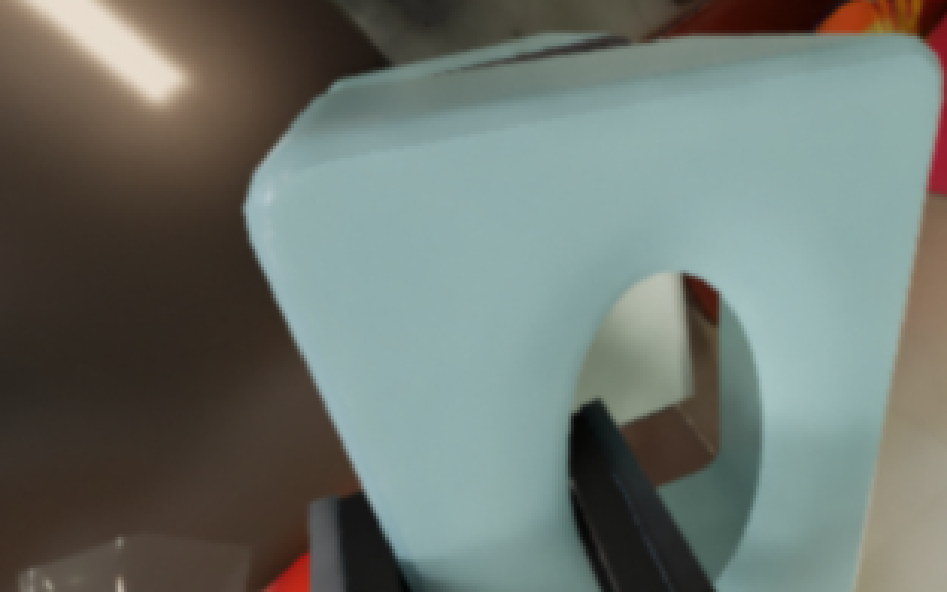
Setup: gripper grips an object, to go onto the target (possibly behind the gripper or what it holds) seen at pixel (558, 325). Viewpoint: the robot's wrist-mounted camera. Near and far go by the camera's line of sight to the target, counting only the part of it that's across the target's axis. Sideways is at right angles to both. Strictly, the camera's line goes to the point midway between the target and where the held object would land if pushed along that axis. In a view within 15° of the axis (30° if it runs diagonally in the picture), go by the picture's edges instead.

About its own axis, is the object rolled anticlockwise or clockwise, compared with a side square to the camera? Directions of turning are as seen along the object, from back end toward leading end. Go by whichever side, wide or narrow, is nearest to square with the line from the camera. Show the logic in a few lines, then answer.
Across its leading end, its midline runs from (392, 392) to (724, 292)
Square to the camera, that would run from (428, 443) to (712, 236)
So it's rolled about 23° clockwise
Final answer: clockwise
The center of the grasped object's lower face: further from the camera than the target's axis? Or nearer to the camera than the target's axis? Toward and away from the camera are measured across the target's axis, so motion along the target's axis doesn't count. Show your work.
Leading end at (572, 338), target at (558, 325)
Gap along the axis ≈ 3.8 mm
Pushed straight on, it lands at (569, 333)
Its miss has a component of 12.1 px further from the camera
Scale that way ≈ 2.62 px/mm
Offset = 12.1 / 2.62 = 4.6 mm
Final answer: further
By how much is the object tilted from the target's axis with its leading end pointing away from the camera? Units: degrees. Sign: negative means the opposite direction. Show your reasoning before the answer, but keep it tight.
If it were straight, the object would be seen about 33° from end-on
It's seen about 33° from end-on
Its back end leans 33 - 33 = 0°
Final answer: 0
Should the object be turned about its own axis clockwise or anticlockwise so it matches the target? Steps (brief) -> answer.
Across its leading end, its midline runs from (392, 392) to (724, 292)
Matched to the target, that would run from (396, 401) to (724, 283)
So it's rolled about 4° clockwise
Final answer: anticlockwise
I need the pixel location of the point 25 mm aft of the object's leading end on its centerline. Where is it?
(601, 377)
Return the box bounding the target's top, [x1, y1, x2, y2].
[345, 126, 696, 491]
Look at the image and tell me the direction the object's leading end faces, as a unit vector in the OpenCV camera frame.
[-0.34, -0.39, 0.86]
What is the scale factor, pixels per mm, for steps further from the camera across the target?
2.7
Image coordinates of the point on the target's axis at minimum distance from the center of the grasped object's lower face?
(562, 330)
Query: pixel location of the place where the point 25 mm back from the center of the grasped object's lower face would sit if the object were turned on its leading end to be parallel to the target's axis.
(601, 378)
